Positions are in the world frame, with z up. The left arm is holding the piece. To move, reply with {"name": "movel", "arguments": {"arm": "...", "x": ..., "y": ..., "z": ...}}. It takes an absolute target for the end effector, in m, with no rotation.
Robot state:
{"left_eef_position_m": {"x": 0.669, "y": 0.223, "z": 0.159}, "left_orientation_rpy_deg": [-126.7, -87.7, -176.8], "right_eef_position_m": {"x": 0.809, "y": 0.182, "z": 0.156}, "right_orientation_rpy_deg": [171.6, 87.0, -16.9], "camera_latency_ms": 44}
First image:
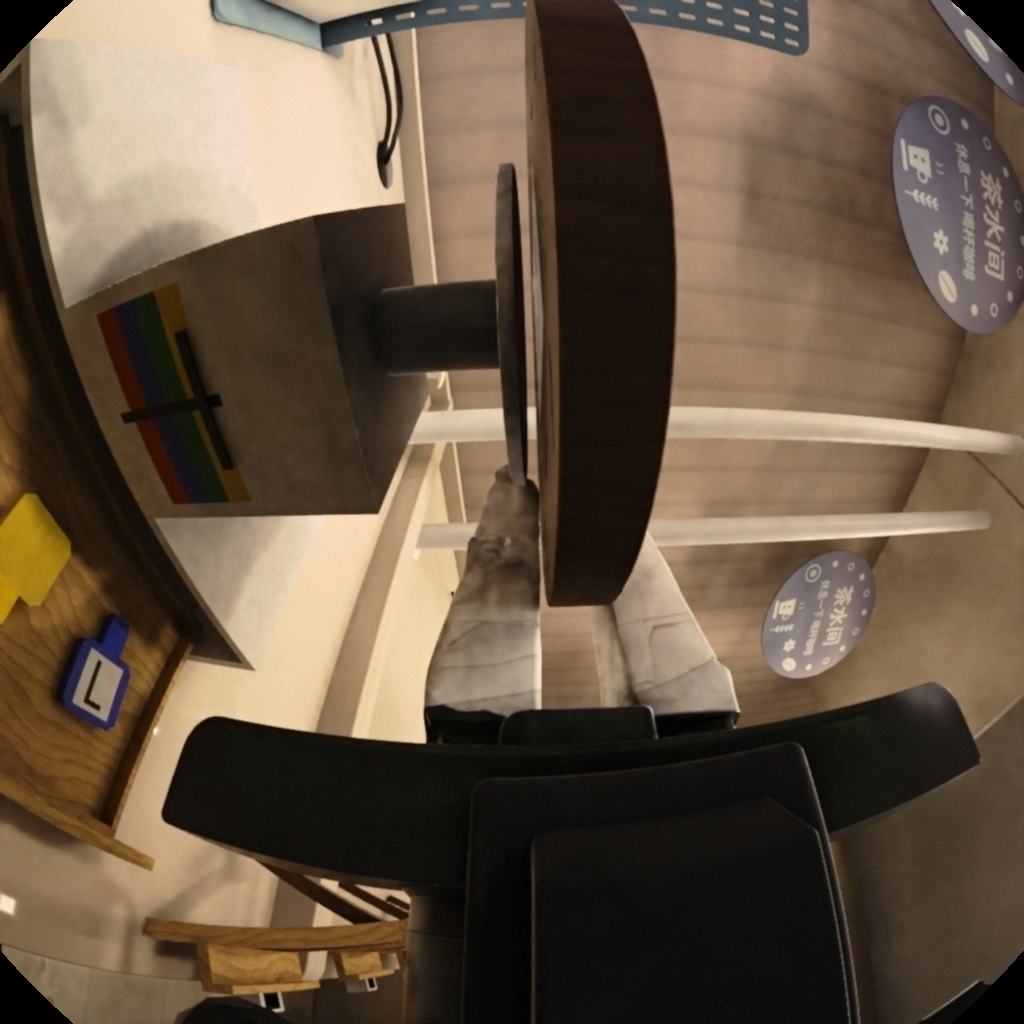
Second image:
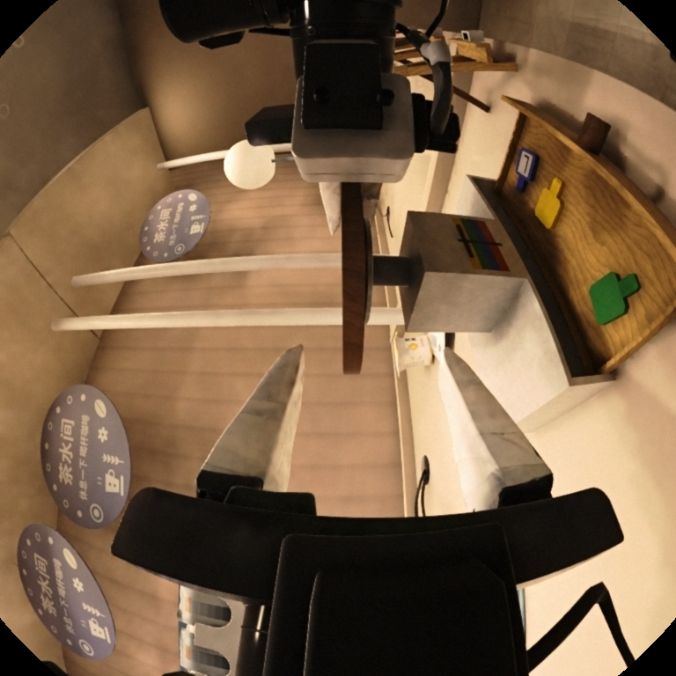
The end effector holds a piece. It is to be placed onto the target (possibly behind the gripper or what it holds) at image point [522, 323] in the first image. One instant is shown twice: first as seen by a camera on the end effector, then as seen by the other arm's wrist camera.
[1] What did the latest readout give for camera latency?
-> 44 ms
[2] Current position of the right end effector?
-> {"x": 0.809, "y": 0.182, "z": 0.156}
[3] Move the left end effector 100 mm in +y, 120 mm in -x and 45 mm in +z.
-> {"name": "movel", "arguments": {"arm": "left", "x": 0.549, "y": 0.323, "z": 0.204}}
